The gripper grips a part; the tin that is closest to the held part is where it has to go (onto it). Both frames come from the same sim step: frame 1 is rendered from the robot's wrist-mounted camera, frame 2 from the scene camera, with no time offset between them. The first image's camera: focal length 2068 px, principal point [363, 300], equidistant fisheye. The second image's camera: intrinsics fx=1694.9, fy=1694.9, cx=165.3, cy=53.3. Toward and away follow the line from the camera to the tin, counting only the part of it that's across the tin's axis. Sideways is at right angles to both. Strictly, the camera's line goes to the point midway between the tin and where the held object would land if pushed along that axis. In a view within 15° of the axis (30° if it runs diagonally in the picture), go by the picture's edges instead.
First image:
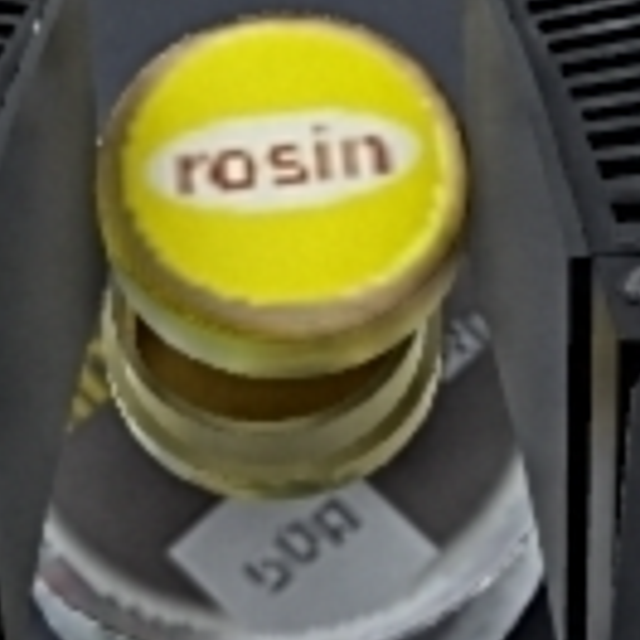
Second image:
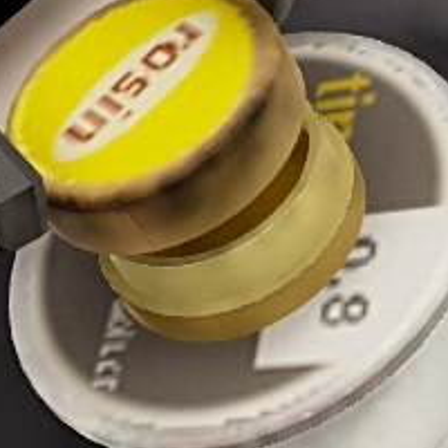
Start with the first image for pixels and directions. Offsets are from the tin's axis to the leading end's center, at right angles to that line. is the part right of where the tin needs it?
yes

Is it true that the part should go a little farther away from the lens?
No

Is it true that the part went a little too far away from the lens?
Yes

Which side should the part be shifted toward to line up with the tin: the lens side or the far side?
the lens side
